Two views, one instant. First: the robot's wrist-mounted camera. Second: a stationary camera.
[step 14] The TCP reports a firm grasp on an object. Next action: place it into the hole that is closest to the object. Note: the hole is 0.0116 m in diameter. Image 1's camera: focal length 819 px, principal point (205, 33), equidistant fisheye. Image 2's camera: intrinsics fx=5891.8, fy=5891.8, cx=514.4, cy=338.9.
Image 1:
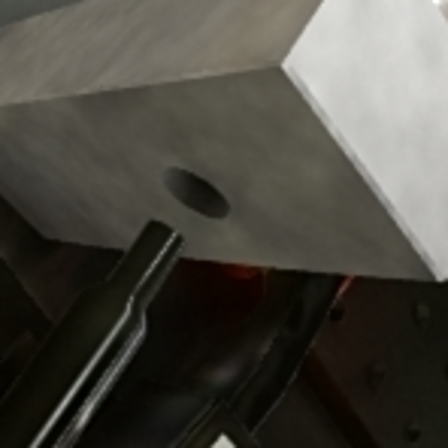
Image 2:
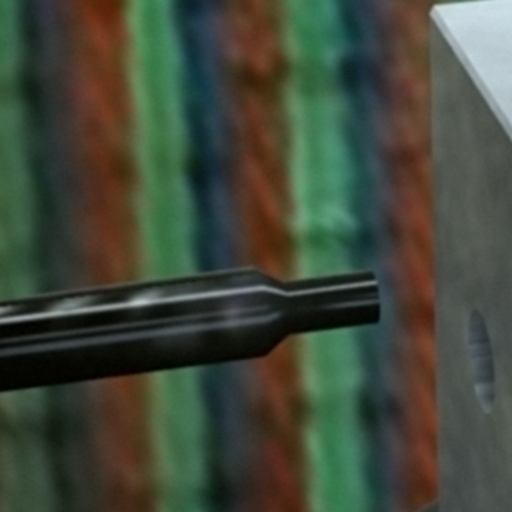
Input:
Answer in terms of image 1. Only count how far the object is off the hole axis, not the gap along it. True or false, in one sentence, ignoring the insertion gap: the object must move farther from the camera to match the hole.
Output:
True, it must move farther from the camera.

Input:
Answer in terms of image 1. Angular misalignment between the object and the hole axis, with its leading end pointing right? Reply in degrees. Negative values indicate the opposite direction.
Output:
0
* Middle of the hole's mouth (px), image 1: (195, 193)
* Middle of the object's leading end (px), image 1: (166, 233)
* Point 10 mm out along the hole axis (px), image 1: (159, 247)
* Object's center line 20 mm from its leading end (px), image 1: (80, 359)
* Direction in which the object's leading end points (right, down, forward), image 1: [0.50, -0.67, 0.55]
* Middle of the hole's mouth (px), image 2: (481, 361)
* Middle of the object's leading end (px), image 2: (373, 296)
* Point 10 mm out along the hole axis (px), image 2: (393, 372)
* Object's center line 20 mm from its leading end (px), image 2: (195, 320)
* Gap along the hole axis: 10.9 mm
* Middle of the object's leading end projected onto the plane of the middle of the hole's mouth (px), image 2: (469, 284)
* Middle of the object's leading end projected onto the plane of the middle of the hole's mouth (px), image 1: (208, 171)

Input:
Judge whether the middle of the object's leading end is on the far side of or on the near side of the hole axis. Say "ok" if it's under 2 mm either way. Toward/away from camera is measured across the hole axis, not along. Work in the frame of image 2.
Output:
ok

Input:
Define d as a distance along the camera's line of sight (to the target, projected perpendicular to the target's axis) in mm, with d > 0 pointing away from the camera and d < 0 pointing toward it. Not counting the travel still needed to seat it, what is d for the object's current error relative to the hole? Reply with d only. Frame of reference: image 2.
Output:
1.1
